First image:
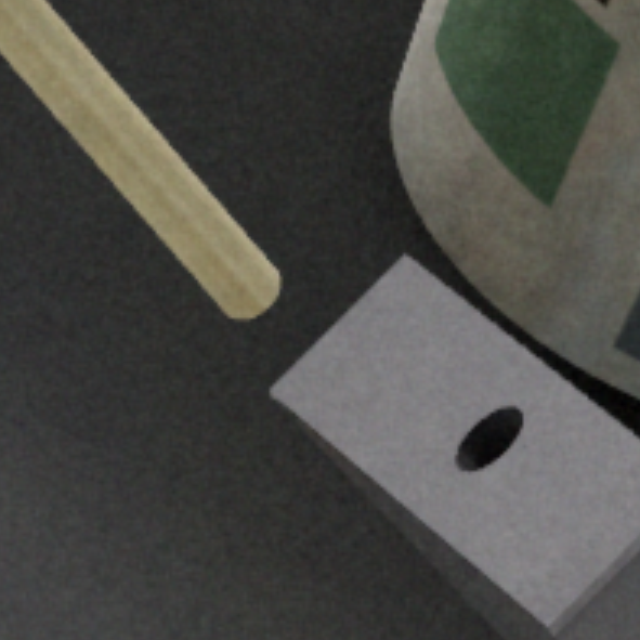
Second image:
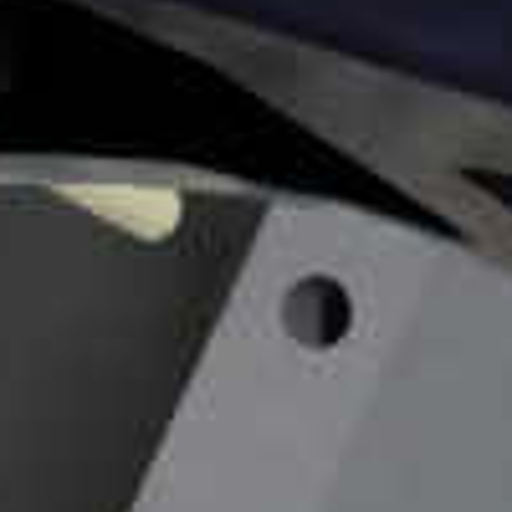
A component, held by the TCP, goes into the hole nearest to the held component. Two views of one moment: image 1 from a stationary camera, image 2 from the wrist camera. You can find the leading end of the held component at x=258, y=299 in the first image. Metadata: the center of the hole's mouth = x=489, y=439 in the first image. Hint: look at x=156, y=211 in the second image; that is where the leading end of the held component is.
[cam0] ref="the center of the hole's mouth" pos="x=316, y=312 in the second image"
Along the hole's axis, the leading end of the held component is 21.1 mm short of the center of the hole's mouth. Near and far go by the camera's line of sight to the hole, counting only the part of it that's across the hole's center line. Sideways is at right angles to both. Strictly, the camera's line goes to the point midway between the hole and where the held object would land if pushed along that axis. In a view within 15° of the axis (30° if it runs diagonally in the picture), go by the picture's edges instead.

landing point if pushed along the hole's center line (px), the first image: x=438, y=488
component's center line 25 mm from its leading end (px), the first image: x=54, y=63
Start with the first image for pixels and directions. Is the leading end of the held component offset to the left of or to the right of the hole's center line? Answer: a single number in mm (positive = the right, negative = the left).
-5.1
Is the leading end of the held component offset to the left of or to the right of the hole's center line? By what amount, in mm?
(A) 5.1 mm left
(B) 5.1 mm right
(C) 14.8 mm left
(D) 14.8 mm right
A
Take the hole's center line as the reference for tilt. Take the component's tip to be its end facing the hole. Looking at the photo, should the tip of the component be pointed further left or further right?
It should be pointed further right.
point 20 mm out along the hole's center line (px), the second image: x=214, y=243
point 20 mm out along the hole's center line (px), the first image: x=319, y=259
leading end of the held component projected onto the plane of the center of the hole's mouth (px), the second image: x=266, y=284
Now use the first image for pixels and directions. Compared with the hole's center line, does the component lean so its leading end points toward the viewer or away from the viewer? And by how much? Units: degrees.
away, 3°
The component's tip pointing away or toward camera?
away
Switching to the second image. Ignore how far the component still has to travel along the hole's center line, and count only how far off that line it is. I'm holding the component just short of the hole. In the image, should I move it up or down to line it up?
down
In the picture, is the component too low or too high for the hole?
It's too high in the picture.
